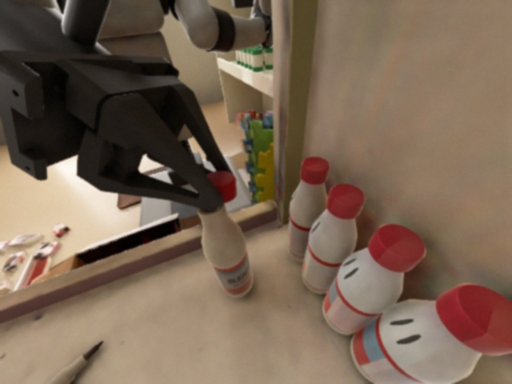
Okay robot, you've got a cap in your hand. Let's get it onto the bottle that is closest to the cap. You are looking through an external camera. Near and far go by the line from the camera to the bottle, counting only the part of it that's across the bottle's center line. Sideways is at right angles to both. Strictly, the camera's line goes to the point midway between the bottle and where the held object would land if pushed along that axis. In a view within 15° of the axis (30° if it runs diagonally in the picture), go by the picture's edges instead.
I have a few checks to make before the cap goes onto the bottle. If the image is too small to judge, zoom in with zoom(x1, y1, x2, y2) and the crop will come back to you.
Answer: zoom(150, 140, 250, 240)
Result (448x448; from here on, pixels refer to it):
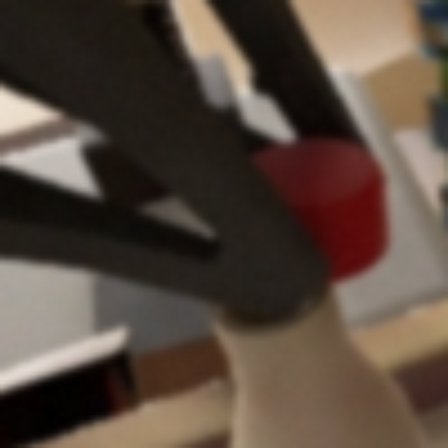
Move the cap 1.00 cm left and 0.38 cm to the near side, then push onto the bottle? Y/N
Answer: No. Tilt the cap's rear end 8° left and 6° to the near side, pivoting on its leading end. Then make that move, and guide it straight on.
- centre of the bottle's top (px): [269, 287]
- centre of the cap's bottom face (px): [317, 242]
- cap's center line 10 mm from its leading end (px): [311, 192]
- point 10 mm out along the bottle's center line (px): [253, 245]
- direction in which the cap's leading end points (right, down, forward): [-0.01, 0.82, 0.57]
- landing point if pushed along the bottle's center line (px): [321, 255]
